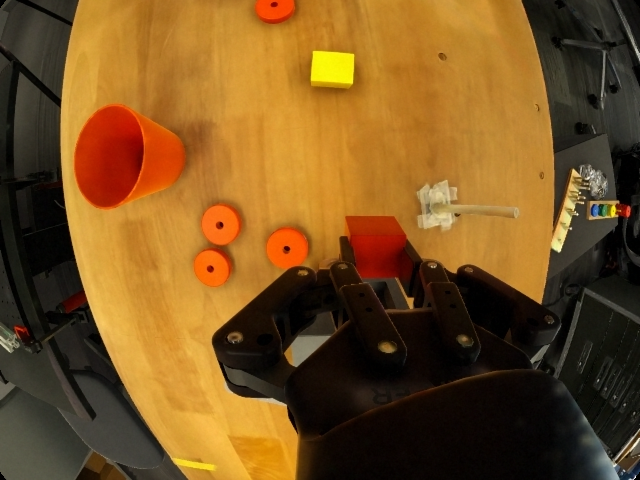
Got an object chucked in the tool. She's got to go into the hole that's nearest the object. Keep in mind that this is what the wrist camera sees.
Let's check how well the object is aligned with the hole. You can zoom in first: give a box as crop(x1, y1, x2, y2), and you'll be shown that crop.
crop(300, 180, 500, 380)
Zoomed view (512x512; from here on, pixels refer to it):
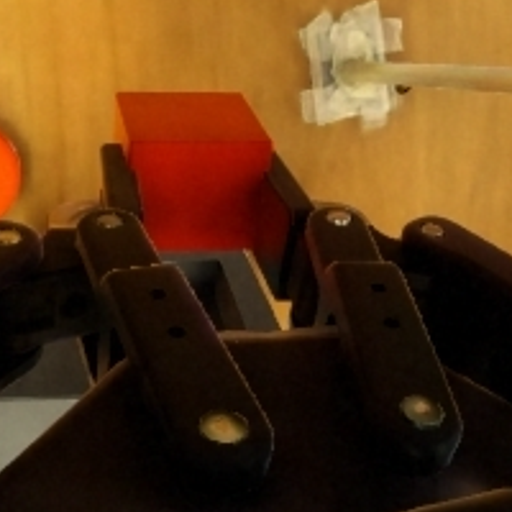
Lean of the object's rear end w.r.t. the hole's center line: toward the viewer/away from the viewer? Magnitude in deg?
0 degrees
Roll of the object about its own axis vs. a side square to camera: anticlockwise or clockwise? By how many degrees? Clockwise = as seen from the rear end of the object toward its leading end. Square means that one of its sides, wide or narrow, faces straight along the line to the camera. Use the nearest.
anticlockwise, 12 degrees
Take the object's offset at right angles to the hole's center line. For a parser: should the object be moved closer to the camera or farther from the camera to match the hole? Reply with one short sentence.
It should be moved farther from the camera.
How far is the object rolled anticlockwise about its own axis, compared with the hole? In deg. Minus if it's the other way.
-2
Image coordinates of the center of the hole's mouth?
[173, 295]
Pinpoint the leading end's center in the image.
[182, 217]
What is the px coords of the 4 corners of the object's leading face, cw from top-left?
[111, 187], [232, 187], [261, 251], [121, 253]
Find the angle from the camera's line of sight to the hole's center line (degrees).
54 degrees
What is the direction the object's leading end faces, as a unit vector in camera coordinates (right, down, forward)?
[0.01, 0.91, 0.42]
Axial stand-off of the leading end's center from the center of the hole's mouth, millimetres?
32.3 mm
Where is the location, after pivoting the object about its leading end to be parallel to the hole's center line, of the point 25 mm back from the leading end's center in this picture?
[190, 126]
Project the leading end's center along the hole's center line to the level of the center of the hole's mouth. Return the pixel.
[171, 317]
